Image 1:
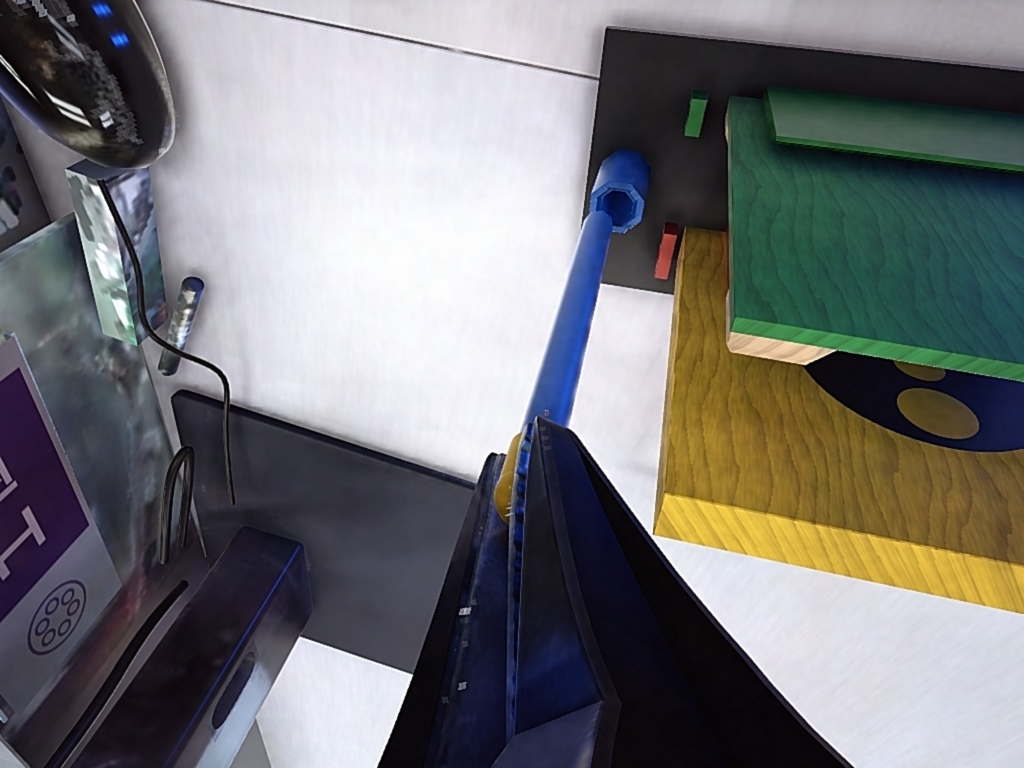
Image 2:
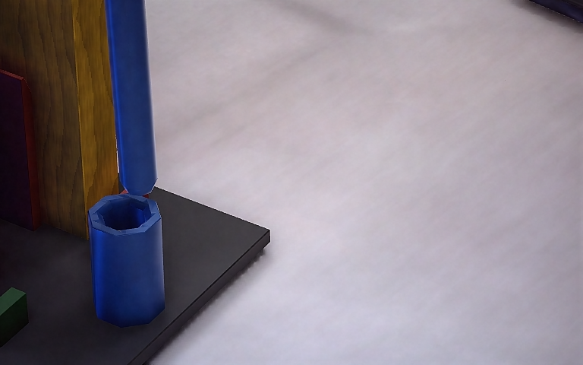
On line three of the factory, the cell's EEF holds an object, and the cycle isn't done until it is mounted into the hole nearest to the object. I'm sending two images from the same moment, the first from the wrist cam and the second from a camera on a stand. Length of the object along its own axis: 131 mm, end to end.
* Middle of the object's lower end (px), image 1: x=599, y=220
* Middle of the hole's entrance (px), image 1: x=616, y=207
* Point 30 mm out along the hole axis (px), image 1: x=605, y=248
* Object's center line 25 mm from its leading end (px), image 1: x=590, y=254
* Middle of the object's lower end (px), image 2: x=139, y=188
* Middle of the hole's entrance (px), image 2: x=124, y=213
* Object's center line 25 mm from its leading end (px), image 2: x=133, y=107
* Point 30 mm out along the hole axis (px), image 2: x=119, y=117
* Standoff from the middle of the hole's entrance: 9 mm
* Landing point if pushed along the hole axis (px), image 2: x=141, y=216
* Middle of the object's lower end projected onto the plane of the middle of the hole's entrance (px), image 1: x=602, y=209
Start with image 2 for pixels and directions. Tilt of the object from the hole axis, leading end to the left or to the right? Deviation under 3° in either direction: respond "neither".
neither
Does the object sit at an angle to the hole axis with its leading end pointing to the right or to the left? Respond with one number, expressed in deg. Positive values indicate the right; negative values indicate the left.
2
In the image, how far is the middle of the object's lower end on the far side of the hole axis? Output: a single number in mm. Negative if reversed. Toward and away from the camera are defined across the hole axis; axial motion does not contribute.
-2
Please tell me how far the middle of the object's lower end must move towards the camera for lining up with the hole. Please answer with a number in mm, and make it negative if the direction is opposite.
-2
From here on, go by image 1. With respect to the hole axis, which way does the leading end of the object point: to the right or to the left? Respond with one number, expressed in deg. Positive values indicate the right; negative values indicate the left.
-1
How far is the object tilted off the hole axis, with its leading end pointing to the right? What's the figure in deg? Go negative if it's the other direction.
-1
